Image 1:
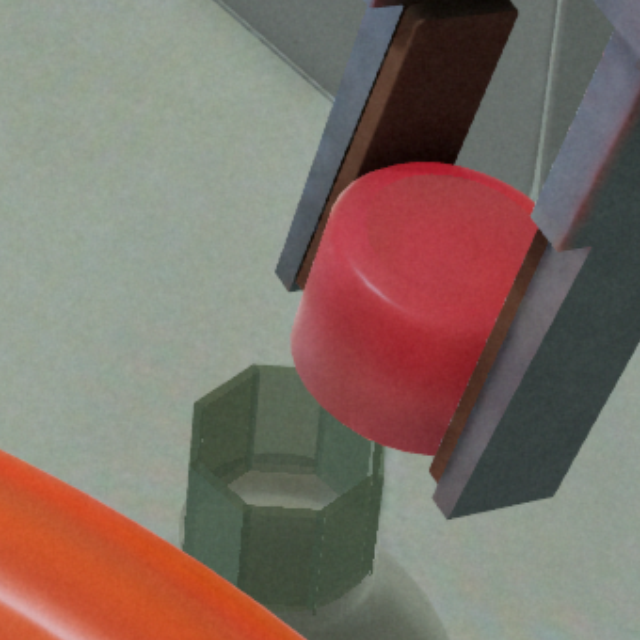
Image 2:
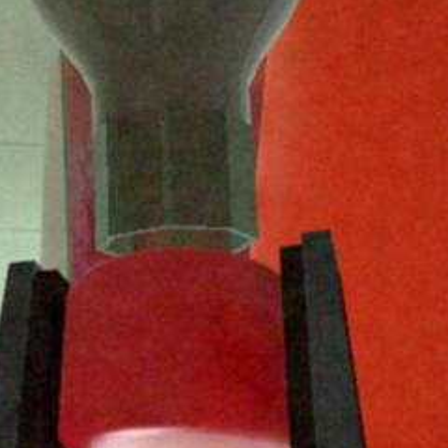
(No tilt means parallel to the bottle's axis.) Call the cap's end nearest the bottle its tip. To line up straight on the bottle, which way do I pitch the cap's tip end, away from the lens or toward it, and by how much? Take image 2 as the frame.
Toward the lens, 11°

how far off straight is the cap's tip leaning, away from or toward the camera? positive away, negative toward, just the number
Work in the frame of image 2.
+11°

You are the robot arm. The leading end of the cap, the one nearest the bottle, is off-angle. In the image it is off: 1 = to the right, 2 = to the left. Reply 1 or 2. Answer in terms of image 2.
1

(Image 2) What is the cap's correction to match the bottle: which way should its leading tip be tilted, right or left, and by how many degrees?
Left, 2 degrees

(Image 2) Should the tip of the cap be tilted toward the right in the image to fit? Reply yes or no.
no

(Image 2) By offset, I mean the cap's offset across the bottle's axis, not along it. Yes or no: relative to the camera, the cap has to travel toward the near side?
No

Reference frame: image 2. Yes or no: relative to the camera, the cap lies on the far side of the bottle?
No
